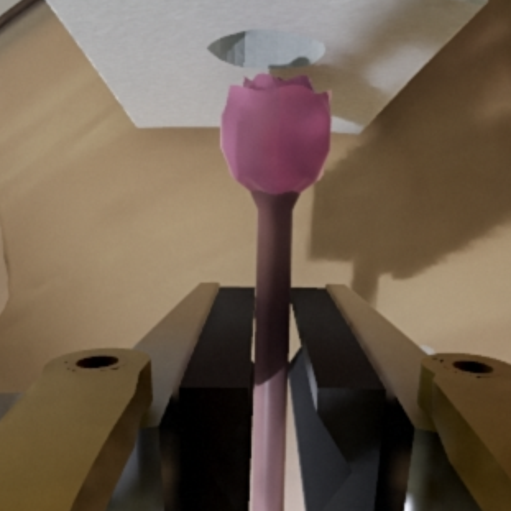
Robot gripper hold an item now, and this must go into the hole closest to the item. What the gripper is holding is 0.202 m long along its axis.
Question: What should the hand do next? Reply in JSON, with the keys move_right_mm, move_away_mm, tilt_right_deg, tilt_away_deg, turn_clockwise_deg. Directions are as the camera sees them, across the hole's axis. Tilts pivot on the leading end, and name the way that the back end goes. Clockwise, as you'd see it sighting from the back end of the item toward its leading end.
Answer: {"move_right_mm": -2.1, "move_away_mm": -1.6, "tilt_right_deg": -1, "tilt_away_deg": -15, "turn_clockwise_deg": 0}
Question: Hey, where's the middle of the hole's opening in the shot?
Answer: (267, 51)
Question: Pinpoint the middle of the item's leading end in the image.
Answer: (278, 75)
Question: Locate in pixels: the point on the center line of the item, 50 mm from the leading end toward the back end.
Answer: (272, 325)
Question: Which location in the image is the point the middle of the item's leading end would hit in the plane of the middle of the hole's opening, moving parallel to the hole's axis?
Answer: (279, 54)
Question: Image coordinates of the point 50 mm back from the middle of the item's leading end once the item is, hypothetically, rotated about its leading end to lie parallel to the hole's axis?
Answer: (269, 340)
